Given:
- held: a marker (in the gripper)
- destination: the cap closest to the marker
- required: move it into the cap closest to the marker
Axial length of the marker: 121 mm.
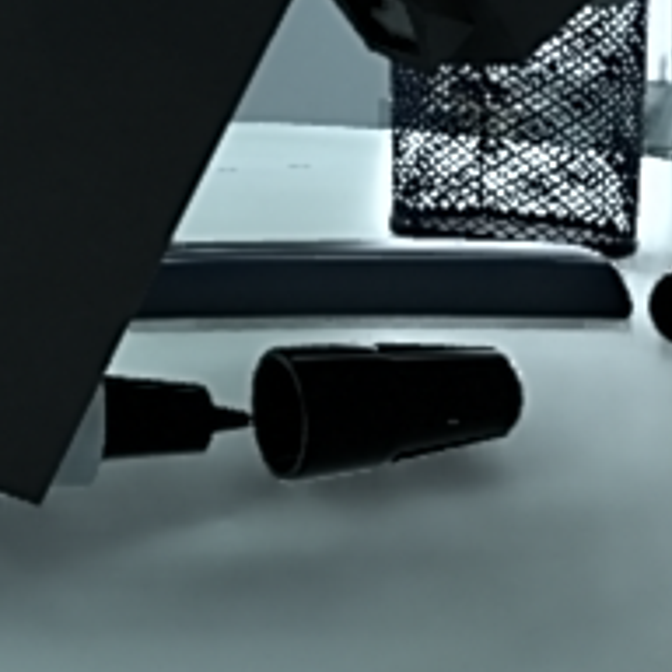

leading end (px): [247, 419]
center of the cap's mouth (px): [277, 415]
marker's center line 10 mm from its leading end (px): [167, 418]
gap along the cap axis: 3.9 mm
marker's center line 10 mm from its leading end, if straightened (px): [166, 428]
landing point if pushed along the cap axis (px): [278, 416]
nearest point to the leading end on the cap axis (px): [246, 418]
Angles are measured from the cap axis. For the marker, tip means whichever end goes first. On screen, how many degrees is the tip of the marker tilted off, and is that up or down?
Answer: 6°, down
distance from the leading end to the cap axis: 0.3 mm
